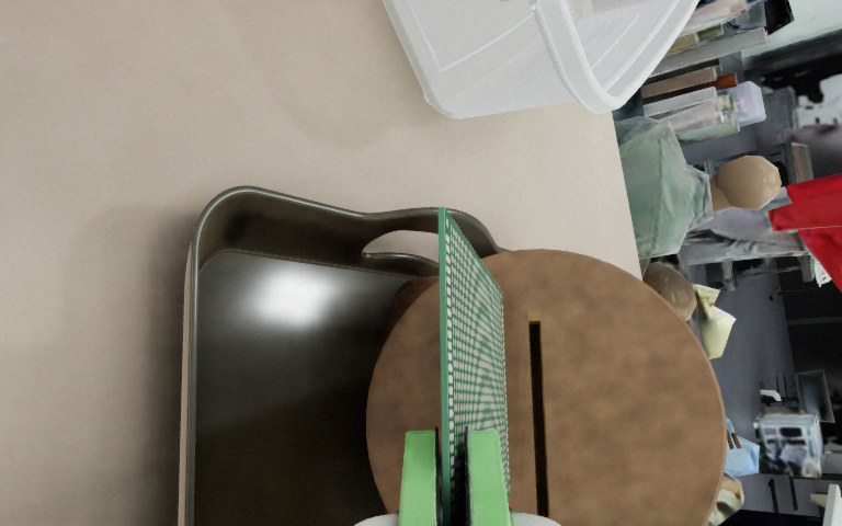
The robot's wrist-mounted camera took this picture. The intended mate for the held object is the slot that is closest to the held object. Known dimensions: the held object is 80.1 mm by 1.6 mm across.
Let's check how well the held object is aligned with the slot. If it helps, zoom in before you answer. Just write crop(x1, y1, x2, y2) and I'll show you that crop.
crop(250, 136, 640, 526)
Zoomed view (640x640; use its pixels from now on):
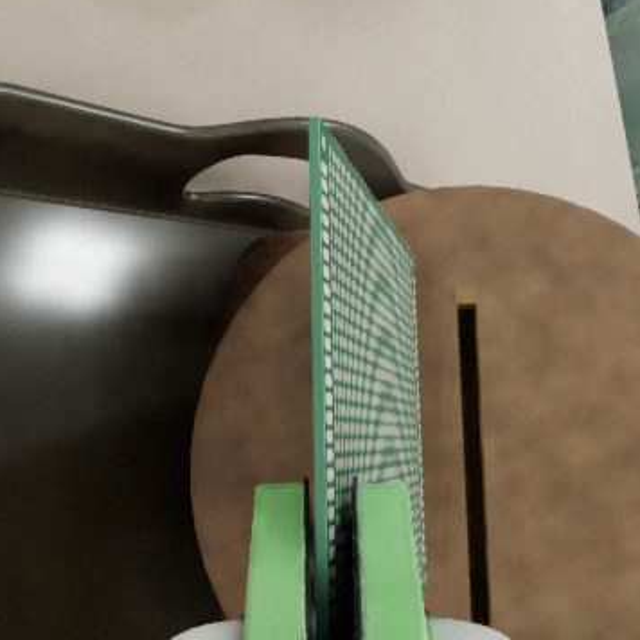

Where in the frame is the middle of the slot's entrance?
[474, 470]

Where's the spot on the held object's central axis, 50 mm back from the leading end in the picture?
[389, 411]

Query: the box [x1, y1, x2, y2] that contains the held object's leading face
[407, 255, 427, 589]

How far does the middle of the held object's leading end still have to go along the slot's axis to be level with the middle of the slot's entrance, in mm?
Can't tell exactly from nearly end-on: probably 6 to 35 mm. A side view would help.

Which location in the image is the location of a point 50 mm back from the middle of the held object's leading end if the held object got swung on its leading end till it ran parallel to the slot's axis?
[413, 421]

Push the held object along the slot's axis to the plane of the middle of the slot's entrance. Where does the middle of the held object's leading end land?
[417, 416]

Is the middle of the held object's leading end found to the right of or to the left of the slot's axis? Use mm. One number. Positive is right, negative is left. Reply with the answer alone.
-13.7

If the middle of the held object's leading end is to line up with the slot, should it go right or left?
right

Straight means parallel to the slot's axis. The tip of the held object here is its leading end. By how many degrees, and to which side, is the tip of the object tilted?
5° to the right

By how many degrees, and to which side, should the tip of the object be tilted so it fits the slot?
5° to the left

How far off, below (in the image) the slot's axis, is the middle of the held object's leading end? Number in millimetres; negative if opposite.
-13.3

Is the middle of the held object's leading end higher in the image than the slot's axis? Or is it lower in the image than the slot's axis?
higher

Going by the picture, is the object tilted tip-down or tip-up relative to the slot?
tip-down

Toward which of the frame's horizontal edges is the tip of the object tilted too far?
Toward the bottom edge
